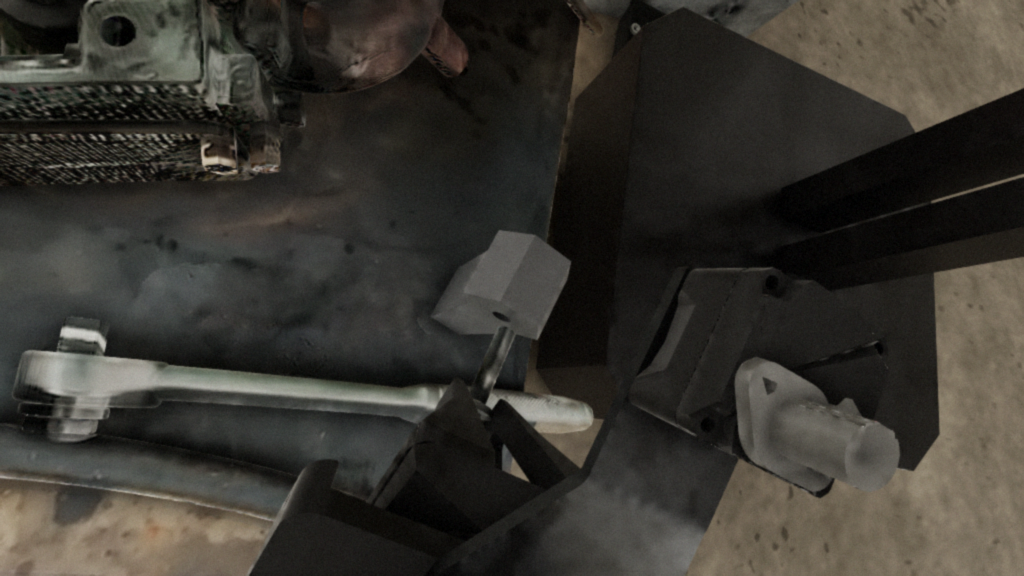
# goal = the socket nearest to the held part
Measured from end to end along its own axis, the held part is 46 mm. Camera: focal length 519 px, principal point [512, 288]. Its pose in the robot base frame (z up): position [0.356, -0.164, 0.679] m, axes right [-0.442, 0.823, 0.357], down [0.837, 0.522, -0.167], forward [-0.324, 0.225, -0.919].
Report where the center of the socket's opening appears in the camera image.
[501, 317]

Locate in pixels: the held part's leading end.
[507, 330]

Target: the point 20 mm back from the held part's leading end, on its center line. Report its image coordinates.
[488, 373]

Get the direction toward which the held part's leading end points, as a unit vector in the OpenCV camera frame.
[0.37, -0.82, 0.44]

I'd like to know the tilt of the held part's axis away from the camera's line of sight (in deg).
68°

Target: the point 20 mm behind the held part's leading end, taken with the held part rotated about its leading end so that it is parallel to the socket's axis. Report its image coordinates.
[485, 373]

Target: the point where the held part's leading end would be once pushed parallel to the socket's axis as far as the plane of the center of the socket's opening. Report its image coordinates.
[511, 321]

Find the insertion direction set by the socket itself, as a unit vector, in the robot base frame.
[-1.00, 0.00, 0.00]

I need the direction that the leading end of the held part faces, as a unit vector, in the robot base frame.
[-0.99, -0.02, -0.14]

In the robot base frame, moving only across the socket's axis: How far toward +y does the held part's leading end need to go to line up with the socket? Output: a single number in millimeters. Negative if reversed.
-4

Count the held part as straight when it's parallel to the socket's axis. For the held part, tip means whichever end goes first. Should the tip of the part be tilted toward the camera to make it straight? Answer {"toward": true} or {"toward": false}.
{"toward": true}

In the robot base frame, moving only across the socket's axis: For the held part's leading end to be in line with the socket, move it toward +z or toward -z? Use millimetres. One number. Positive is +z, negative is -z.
-2

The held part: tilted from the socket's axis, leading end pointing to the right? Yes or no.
no
